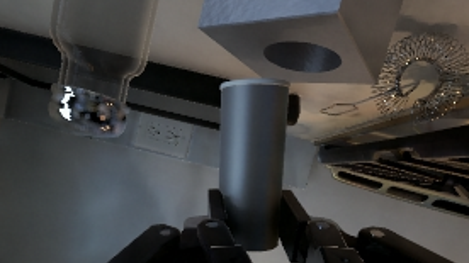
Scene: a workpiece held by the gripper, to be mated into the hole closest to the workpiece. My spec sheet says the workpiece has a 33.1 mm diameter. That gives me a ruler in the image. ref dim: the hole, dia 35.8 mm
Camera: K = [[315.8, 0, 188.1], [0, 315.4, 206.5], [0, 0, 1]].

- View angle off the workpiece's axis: 81 deg
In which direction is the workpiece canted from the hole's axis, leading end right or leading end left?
Left
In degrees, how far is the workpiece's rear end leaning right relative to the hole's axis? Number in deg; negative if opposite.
+12
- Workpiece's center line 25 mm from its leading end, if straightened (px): [241, 135]
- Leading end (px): [254, 84]
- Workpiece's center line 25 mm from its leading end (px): [252, 137]
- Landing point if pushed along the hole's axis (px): [263, 51]
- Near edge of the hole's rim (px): [307, 42]
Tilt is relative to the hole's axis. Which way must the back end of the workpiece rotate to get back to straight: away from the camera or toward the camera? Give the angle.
Toward the camera, 7°
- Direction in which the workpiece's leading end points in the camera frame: [0.01, -0.98, -0.21]
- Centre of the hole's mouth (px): [301, 58]
